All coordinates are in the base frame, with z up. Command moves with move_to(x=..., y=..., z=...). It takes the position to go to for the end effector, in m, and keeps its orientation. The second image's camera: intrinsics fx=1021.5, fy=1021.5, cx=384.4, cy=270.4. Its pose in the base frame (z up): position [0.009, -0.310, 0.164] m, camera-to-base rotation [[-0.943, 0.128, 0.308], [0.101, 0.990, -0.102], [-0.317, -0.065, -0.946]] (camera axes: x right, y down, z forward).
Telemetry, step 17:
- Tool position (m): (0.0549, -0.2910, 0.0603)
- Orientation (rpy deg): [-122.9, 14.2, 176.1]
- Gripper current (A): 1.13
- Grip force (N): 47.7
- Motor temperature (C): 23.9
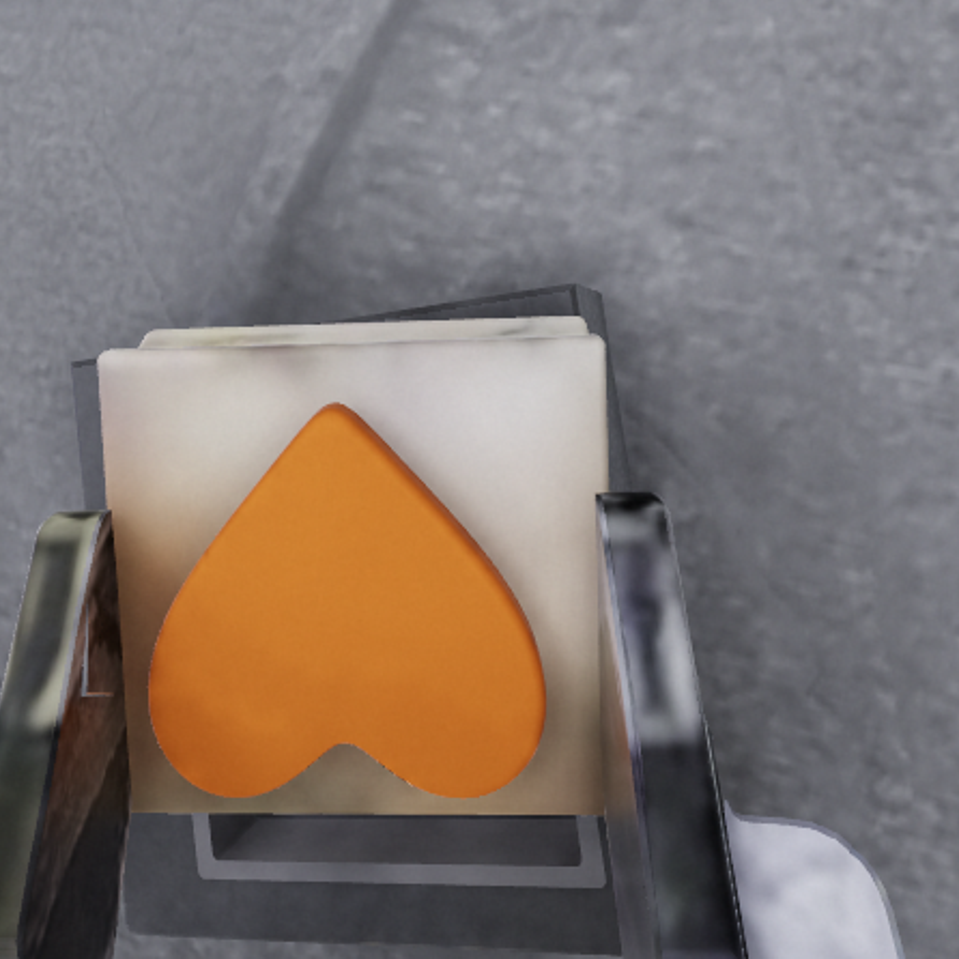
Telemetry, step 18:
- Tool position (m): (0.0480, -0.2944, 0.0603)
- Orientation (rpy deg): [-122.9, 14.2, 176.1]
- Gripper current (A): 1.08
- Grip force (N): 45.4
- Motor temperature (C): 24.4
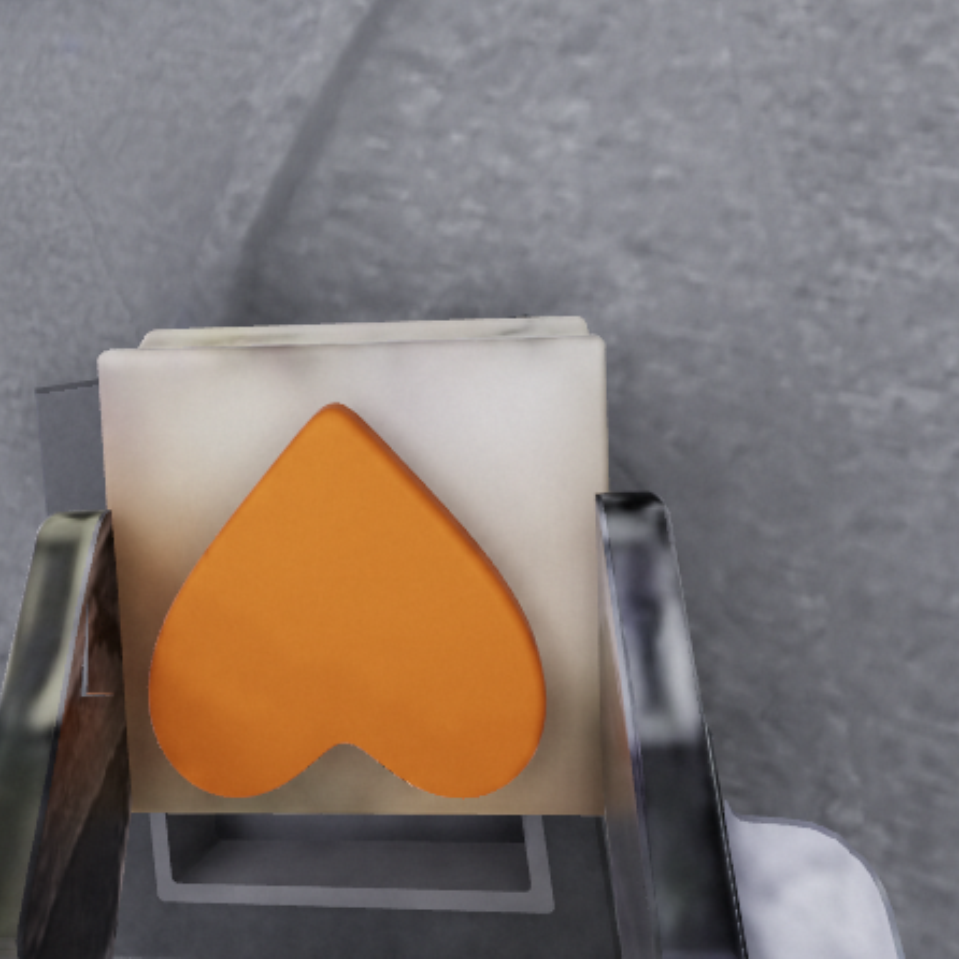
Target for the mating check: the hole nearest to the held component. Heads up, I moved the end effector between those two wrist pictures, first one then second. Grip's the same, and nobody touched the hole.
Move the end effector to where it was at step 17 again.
move_to(x=0.0549, y=-0.2910, z=0.0603)
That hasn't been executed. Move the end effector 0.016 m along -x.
move_to(x=0.0320, y=-0.2944, z=0.0603)
